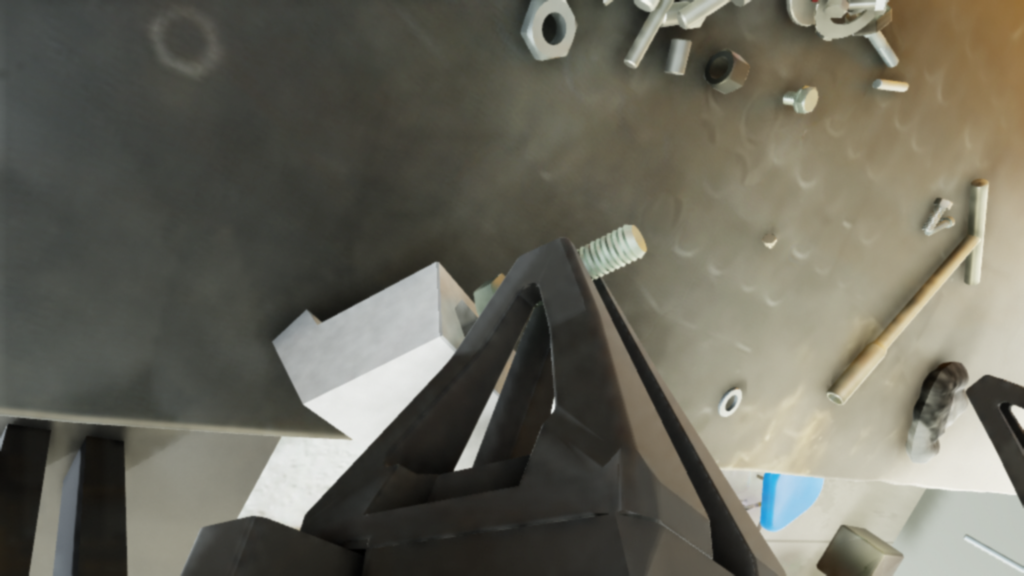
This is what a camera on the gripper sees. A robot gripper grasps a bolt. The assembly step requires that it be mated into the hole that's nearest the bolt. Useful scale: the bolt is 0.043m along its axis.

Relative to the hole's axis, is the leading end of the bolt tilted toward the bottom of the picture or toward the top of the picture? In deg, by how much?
0°
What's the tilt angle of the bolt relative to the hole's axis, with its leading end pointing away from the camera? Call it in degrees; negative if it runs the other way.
15
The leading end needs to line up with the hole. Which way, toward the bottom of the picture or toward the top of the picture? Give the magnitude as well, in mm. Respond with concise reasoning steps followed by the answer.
Leading end at [490, 310], hole at [472, 328]
Gap along the axis ≈ 6.6 mm
Pushed straight in, it lands at [469, 321]
Its miss has a component of 7.1 px toward the top of the picture
Scale that way ≈ 3.83 px/mm
Offset = 7.1 / 3.83 = 1.9 mm
=> down, 1.9 mm
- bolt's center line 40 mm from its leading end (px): [627, 244]
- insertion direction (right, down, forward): [-0.87, 0.44, 0.23]
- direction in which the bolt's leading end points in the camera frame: [-0.79, 0.40, 0.47]
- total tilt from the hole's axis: 15°
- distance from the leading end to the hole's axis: 1.9 mm
